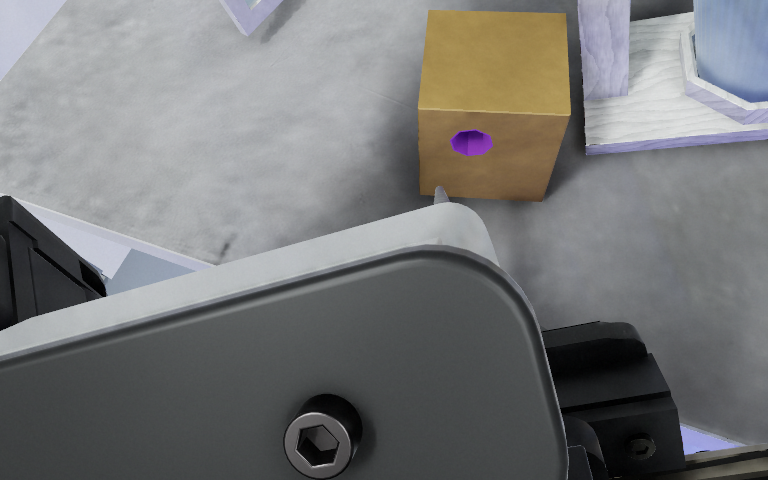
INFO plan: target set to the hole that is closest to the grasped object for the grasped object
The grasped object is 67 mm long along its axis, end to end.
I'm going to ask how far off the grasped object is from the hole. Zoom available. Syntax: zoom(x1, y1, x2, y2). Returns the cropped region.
zoom(370, 40, 530, 200)
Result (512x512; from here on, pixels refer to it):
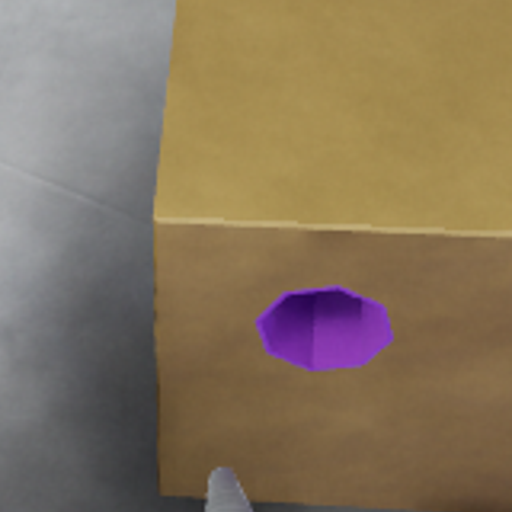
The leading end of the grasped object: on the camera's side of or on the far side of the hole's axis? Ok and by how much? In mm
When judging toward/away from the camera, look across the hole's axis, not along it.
camera's side, 7.0 mm
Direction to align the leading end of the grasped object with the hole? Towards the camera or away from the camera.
away
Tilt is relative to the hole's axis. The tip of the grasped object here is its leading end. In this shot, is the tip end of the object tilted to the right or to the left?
It's tilted to the left.
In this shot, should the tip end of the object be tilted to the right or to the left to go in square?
It should be tilted to the right.
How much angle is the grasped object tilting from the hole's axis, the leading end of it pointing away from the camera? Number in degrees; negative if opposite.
3
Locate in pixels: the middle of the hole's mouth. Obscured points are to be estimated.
[324, 329]
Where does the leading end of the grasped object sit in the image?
[221, 472]
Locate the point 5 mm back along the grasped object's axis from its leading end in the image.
[226, 506]
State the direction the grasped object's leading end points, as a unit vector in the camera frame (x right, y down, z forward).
[-0.09, -0.85, 0.52]
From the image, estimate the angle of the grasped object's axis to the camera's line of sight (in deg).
54°
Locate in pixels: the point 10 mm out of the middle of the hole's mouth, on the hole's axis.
[321, 392]
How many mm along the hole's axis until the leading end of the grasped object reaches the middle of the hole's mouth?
27.4 mm
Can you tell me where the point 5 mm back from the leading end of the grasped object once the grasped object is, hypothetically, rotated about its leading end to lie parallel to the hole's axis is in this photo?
[218, 507]
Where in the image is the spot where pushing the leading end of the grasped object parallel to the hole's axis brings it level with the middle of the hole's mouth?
[235, 291]
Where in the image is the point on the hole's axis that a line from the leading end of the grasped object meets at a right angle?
[315, 509]
